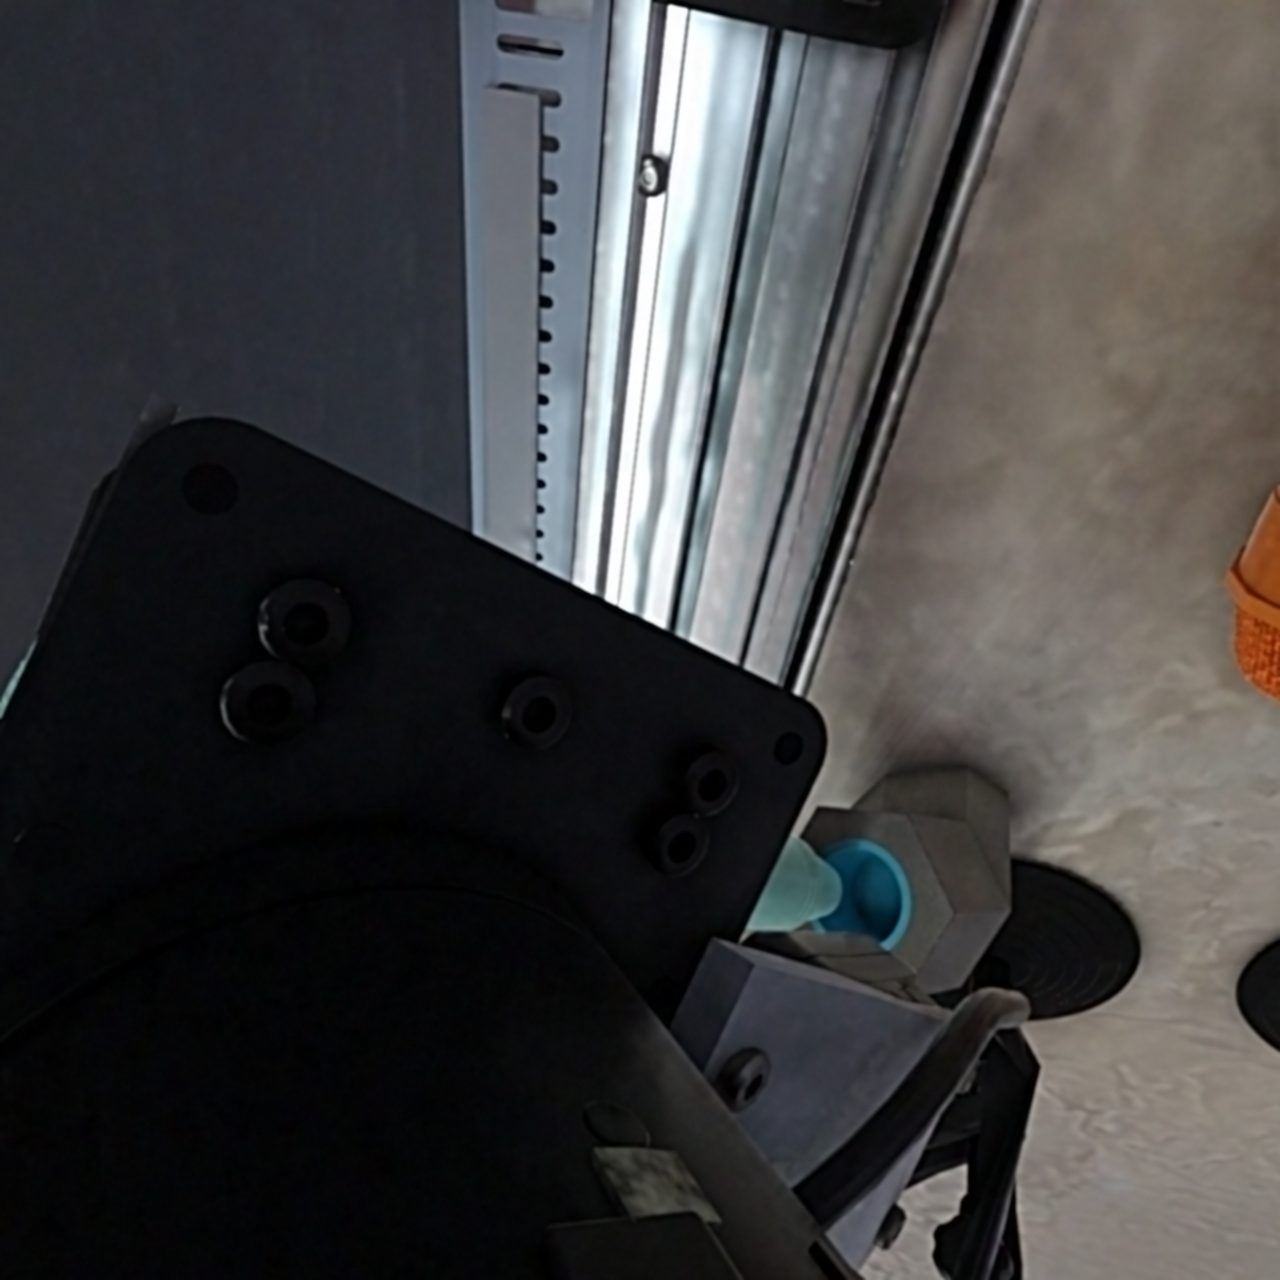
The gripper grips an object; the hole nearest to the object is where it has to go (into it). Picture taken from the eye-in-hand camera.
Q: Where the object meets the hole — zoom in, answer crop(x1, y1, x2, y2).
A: crop(700, 740, 950, 990)
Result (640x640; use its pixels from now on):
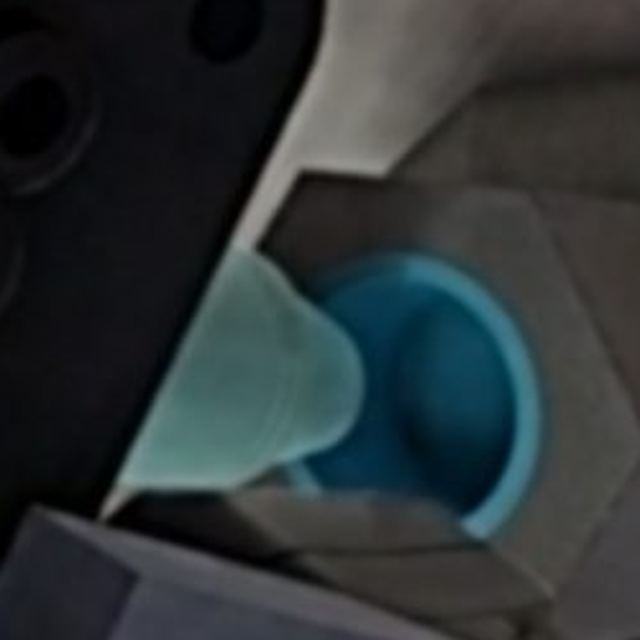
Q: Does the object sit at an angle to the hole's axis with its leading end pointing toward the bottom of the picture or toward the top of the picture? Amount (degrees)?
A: 5 degrees down
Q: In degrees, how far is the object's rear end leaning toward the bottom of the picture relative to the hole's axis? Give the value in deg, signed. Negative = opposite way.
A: -5
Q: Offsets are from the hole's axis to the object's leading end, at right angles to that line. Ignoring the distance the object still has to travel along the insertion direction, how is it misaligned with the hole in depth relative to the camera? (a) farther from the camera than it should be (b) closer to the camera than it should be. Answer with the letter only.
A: a
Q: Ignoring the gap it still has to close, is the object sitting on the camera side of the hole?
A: No
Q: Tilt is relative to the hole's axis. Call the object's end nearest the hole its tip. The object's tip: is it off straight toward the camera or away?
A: Away, by 2°.
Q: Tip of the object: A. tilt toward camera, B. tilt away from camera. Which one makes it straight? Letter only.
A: A
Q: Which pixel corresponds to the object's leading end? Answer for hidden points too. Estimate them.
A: (307, 382)
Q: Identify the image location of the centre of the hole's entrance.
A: (398, 403)
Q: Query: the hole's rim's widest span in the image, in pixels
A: 262
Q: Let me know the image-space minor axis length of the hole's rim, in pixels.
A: 225
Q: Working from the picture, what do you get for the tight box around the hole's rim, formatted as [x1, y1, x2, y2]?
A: [288, 275, 517, 534]
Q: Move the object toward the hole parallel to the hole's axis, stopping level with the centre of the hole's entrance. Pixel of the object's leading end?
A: (311, 382)
